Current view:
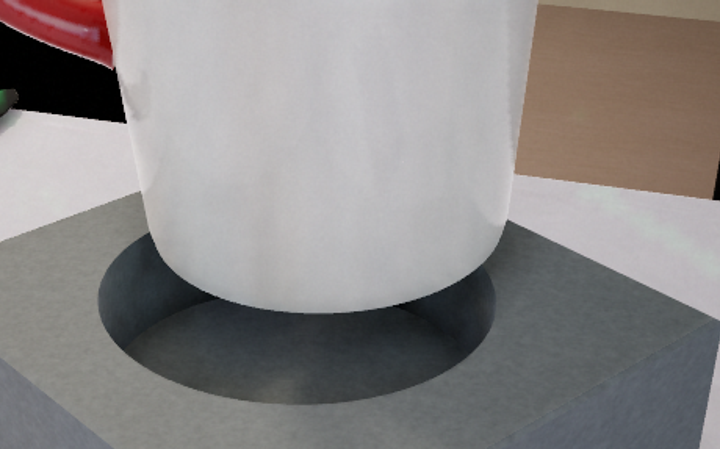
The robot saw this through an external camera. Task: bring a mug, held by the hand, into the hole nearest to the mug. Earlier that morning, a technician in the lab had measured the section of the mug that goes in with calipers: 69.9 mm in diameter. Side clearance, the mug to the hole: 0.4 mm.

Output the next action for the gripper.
Tilt the mug's top 3° to the right, pivoting on its bottom. Shift the mug 5 mm to the left and 19 mm nearer to the camera. Then slide it straight in.
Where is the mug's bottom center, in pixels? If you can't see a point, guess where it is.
x=327, y=222
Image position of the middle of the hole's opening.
x=296, y=290
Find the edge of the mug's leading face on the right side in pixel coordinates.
x=503, y=217
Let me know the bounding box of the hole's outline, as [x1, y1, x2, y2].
[97, 200, 496, 404]
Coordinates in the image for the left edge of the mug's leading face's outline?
x=153, y=227
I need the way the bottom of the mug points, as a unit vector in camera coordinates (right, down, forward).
[0.06, 0.84, 0.53]
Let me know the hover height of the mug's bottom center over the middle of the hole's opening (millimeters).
4 mm
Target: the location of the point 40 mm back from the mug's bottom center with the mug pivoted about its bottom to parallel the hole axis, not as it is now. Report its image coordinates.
x=331, y=19
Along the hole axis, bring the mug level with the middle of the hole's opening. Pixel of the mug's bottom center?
x=326, y=239
